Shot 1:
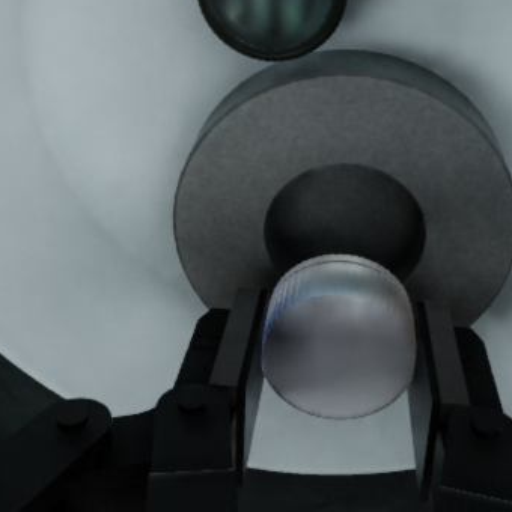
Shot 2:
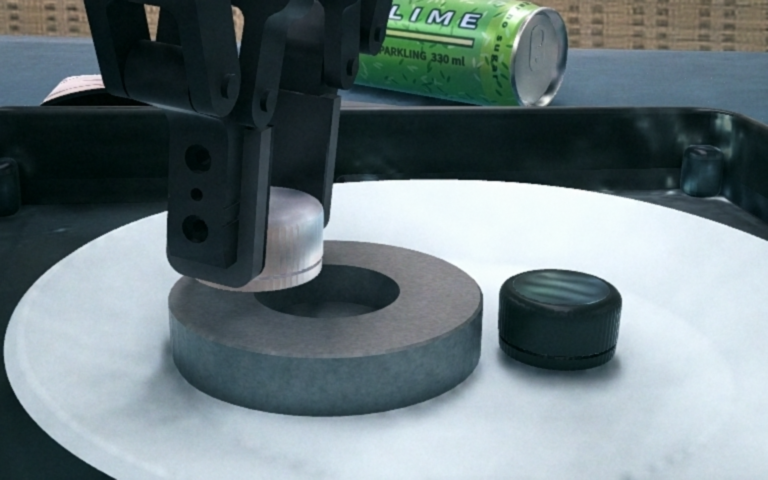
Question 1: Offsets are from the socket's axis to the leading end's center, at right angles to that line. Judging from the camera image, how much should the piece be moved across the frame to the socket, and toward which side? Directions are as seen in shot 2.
17.1 mm toward the right
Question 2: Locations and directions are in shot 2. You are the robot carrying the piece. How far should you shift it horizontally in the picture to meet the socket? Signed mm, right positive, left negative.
+17.1 mm
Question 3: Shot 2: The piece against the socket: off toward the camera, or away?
away
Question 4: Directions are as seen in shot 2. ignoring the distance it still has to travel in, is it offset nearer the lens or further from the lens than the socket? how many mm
further from the lens, 7.6 mm
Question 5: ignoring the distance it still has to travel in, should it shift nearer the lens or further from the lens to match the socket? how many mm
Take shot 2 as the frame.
nearer the lens, 7.6 mm
